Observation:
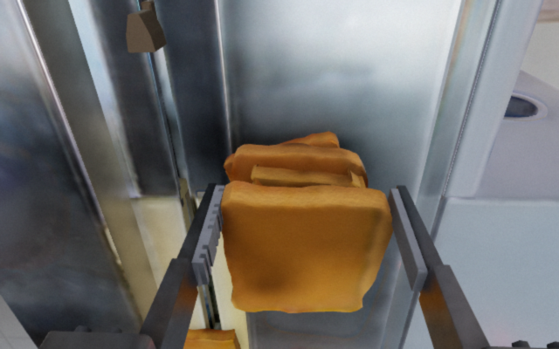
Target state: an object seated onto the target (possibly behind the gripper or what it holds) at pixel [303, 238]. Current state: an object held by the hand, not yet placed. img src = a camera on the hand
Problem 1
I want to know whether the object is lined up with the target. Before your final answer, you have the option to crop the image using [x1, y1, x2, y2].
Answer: [170, 99, 420, 349]
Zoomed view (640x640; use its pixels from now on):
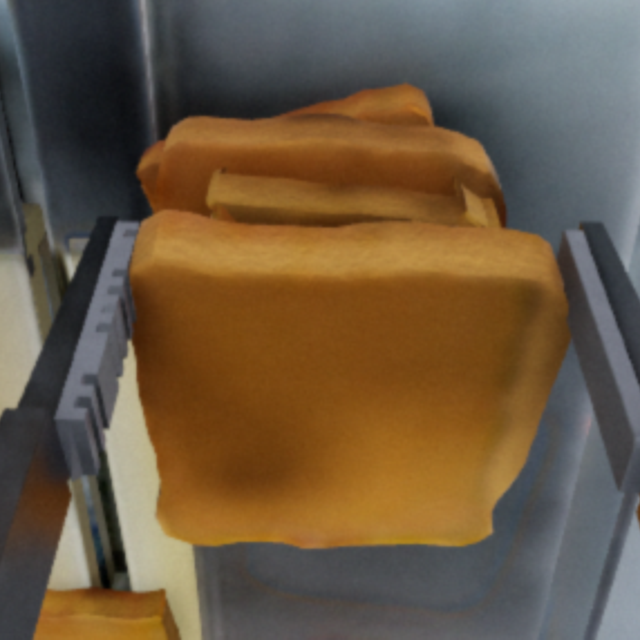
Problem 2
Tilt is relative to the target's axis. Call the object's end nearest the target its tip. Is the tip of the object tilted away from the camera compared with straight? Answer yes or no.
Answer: no
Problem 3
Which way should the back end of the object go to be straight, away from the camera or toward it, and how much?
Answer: Toward the camera, 9 degrees.
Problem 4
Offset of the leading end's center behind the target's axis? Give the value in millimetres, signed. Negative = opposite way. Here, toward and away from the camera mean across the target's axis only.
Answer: -4
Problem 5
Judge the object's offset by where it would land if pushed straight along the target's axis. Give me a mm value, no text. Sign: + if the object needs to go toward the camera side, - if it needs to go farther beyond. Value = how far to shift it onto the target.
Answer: -4
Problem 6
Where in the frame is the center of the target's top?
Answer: [341, 356]
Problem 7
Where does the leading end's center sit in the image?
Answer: [335, 379]
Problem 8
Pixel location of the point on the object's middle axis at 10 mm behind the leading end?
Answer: [336, 421]
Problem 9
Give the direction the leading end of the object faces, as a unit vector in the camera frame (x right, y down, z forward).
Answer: [0.04, -0.66, 0.75]
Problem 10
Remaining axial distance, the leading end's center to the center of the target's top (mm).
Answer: 11 mm
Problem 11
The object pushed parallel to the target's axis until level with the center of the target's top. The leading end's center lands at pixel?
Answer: [335, 343]
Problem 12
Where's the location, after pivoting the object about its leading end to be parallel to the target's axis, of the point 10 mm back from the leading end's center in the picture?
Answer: [336, 416]
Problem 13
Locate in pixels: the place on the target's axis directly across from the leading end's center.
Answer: [342, 393]
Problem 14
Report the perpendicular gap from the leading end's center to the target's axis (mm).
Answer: 4
